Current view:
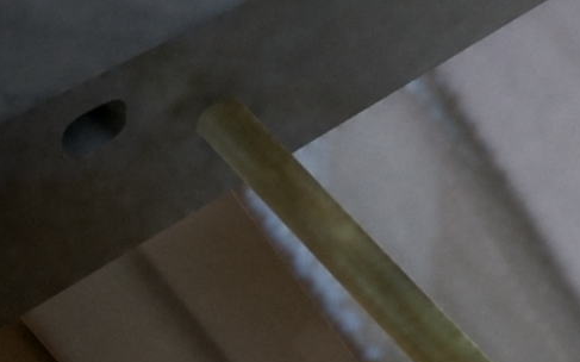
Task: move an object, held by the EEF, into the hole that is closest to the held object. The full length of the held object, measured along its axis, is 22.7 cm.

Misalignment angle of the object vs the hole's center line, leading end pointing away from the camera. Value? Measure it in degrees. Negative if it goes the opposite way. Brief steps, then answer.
Leading end at (216, 113)
20 mm back along its center line: (381, 287)
If it were straight, that would be at (381, 282)
The difference has a component of 4.5 px away from the camera
At about 2.77 px/mm, that's 4.5 / 2.77 = 1.6 mm
Its back end leans asin(1.6 / 20) = 5° that way, so its leading end points towards the camera
Final answer: -5
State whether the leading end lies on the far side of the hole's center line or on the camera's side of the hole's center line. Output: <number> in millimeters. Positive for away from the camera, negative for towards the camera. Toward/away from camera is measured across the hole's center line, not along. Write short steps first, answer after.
Leading end at (216, 113), hole at (94, 129)
Gap along the axis ≈ 1.7 mm
Pushed straight in, it lands at (202, 99)
Its miss has a component of 44.6 px away from the camera
Scale that way ≈ 5.8 px/mm
Offset = 44.6 / 5.8 = 7.7 mm
Final answer: 7.7
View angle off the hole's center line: 64°
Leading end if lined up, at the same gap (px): (110, 144)
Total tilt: 5°
